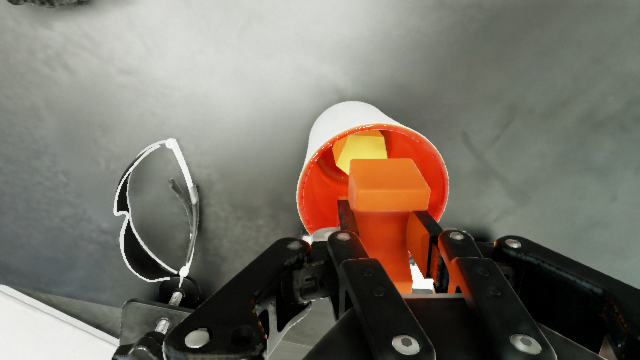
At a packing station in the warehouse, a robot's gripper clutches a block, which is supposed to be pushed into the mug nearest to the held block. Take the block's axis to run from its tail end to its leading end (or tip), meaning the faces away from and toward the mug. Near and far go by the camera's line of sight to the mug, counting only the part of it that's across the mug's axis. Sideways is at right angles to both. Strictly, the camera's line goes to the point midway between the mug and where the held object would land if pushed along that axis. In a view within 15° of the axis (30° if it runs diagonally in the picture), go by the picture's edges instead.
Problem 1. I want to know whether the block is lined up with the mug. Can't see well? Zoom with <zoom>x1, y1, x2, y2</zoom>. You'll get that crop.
<zoom>210, 30, 510, 330</zoom>
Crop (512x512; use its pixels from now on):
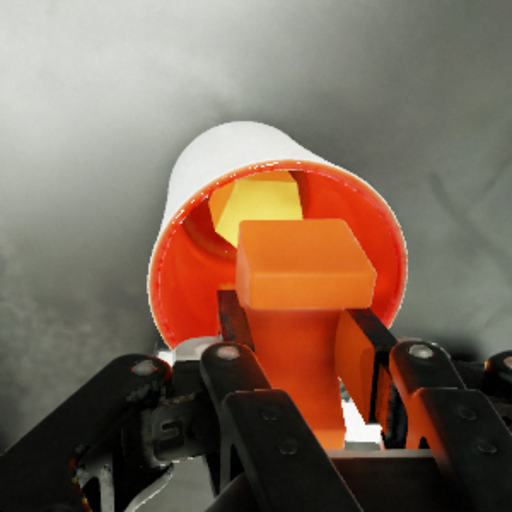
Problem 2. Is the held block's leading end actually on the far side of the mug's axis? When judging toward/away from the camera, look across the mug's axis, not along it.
no
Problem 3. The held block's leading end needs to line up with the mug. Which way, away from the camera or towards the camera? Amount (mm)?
away, 6.4 mm
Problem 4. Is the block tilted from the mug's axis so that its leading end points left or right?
right
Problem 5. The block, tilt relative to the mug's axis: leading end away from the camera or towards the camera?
towards
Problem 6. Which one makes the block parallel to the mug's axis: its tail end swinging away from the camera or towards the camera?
towards
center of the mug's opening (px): (278, 287)
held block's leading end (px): (282, 309)
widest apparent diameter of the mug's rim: 244 px
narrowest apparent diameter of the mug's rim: 213 px
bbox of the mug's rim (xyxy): [158, 169, 399, 387]
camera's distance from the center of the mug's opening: 20.3 cm
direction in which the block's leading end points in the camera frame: [-0.03, -0.49, 0.87]
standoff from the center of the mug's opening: 24.9 mm
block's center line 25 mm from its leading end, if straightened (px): (300, 355)
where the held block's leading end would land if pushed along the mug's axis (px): (268, 273)
